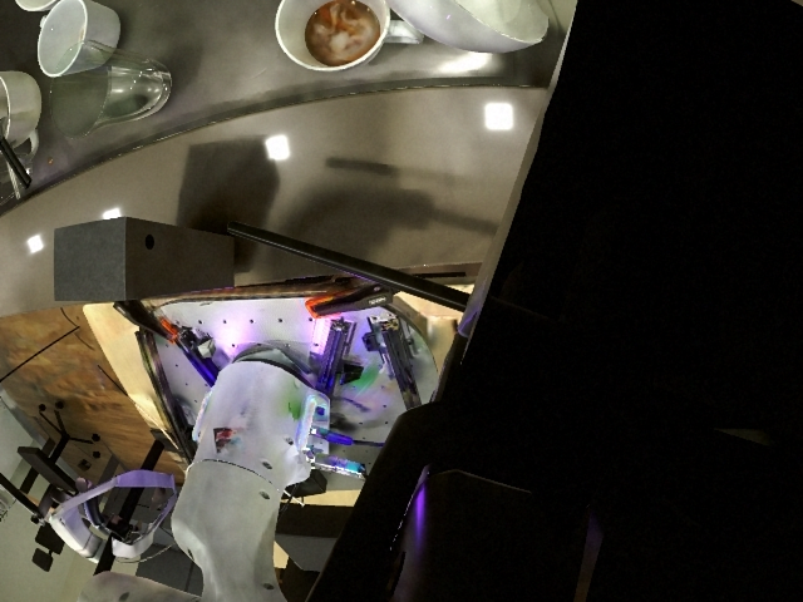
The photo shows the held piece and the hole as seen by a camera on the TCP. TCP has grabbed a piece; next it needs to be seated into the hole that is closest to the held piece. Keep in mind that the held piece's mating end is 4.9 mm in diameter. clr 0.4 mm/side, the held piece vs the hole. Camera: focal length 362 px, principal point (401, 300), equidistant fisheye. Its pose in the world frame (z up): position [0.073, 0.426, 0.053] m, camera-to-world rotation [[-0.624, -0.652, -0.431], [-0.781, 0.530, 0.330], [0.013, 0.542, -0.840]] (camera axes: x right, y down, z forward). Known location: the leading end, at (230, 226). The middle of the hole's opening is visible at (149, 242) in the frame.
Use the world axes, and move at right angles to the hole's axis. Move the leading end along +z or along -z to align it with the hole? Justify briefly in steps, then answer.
Move down in the image ≈ 3.3 mm, along [-0.72, 0.59, 0.36]
Move farther from the camera ≈ -6.7 mm, along [-0.28, 0.23, -0.93]
z: 3.3 × 0.36 + -6.7 × -0.93 = 7.4 mm
Answer: +z

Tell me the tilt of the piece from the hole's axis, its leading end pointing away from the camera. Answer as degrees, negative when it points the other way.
13

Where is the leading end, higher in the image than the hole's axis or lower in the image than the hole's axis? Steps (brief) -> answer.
Leading end at (230, 226), hole at (149, 242)
Gap along the axis ≈ 31.6 mm
Pushed straight in, it lands at (159, 232)
Its miss has a component of 8.9 px up in the image
Scale that way ≈ 2.69 px/mm
Offset = 8.9 / 2.69 = 3.3 mm
Answer: higher

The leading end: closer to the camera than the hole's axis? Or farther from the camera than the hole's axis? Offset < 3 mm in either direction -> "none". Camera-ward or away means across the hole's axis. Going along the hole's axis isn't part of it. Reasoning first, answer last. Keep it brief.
Leading end at (230, 226), hole at (149, 242)
Gap along the axis ≈ 31.6 mm
Pushed straight in, it lands at (159, 232)
Its miss has a component of 10.4 px farther from the camera
Scale that way ≈ 1.55 px/mm
Offset = 10.4 / 1.55 = 6.7 mm
Answer: farther

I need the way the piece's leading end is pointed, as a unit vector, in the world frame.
[0.74, 0.61, -0.30]

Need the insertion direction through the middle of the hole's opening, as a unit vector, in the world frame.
[0.63, 0.78, 0.00]

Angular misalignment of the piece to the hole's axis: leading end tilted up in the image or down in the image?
up

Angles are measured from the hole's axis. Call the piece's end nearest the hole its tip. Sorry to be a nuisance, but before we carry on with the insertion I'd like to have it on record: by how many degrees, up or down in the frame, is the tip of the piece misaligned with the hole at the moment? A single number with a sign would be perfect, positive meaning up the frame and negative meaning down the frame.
+16°

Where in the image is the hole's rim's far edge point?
(154, 241)

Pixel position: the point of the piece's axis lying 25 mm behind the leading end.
(288, 244)

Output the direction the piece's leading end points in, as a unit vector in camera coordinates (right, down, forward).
[-0.94, -0.32, 0.13]

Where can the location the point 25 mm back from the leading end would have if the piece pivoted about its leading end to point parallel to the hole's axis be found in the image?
(297, 222)
